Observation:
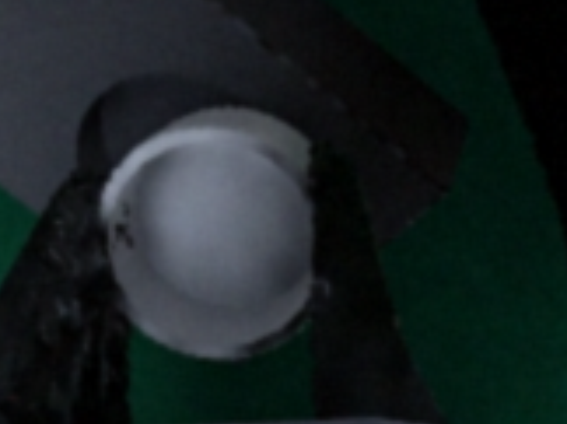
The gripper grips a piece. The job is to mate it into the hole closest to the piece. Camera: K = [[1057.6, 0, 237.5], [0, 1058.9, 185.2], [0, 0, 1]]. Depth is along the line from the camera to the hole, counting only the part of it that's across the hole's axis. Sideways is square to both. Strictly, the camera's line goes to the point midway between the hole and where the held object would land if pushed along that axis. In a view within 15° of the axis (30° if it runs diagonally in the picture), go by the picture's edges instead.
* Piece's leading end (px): [233, 211]
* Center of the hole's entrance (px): [187, 181]
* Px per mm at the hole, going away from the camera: 5.1
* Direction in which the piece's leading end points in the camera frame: [0.17, -0.26, 0.95]
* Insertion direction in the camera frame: [0.32, -0.56, 0.77]
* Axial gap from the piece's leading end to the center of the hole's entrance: 7 mm
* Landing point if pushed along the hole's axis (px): [249, 181]
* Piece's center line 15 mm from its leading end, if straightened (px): [195, 279]

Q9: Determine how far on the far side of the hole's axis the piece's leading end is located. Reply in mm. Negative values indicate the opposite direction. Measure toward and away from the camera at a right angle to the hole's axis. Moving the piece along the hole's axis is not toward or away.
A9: -6

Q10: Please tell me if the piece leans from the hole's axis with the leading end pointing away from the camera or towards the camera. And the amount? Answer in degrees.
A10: Away, 22 degrees

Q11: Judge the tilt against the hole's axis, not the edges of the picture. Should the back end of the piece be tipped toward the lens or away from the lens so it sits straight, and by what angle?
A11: Away from the lens, 22°

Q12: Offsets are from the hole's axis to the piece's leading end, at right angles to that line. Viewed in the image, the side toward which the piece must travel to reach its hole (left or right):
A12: Left
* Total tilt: 22 degrees
